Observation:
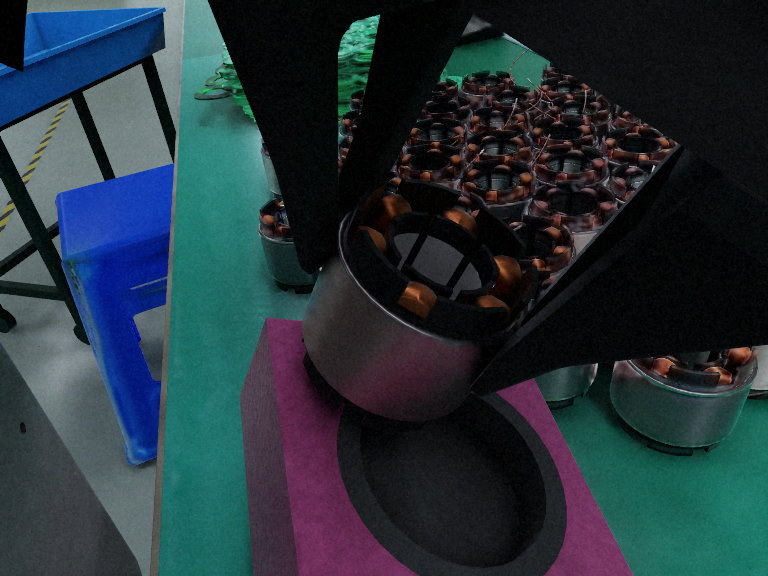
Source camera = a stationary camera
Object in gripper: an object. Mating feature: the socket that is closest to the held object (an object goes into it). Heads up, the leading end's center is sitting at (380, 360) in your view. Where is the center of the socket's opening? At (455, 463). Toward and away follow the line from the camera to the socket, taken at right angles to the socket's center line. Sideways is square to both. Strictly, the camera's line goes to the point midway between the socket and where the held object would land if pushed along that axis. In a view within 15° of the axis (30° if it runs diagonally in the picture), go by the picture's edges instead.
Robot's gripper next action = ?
Shift the object 29 mm to the right and 7 mm toward the viewer. Then push it straight in.

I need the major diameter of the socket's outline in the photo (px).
213 px

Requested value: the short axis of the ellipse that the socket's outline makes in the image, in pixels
154 px

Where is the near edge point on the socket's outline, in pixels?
(413, 542)

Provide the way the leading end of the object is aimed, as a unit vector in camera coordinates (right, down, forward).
[-0.36, 0.69, 0.63]

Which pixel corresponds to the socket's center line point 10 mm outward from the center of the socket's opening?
(474, 440)

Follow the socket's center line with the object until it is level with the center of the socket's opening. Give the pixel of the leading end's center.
(371, 377)
